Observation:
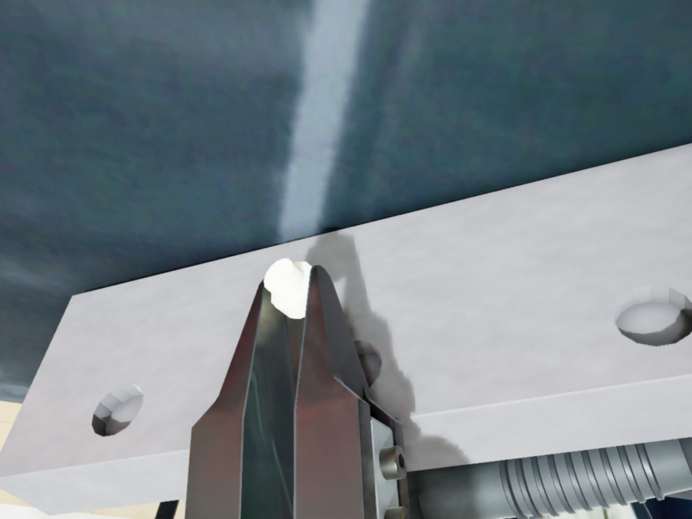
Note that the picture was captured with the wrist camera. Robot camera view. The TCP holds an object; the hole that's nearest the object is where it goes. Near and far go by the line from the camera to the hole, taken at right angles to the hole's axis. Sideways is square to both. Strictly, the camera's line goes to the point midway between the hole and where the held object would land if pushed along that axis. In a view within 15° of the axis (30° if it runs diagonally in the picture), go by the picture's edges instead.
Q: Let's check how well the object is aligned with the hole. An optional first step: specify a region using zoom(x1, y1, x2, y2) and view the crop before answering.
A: zoom(230, 240, 450, 460)
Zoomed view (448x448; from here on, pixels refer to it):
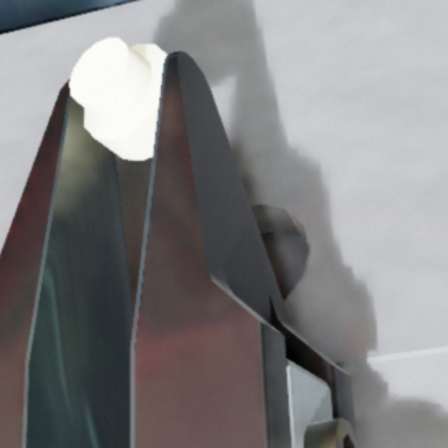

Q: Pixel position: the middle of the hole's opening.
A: [245, 260]

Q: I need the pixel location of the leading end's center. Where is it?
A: [156, 115]

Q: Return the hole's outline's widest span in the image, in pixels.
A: 133 px

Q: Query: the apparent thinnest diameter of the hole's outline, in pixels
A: 103 px

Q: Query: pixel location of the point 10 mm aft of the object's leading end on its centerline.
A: [98, 69]

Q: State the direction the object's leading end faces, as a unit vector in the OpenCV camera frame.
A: [0.57, 0.52, 0.64]

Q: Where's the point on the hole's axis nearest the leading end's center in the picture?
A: [171, 144]

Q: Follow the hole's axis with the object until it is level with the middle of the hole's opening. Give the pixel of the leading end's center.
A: [230, 231]

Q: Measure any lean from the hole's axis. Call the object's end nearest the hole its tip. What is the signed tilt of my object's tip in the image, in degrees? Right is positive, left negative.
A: 15°

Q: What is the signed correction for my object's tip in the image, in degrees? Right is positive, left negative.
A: -15°

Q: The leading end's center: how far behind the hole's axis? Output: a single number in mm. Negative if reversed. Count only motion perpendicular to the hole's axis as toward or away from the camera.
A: 5.0

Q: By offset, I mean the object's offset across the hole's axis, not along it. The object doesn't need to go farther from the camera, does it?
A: No, it doesn't.

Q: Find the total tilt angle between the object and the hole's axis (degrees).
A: 15°
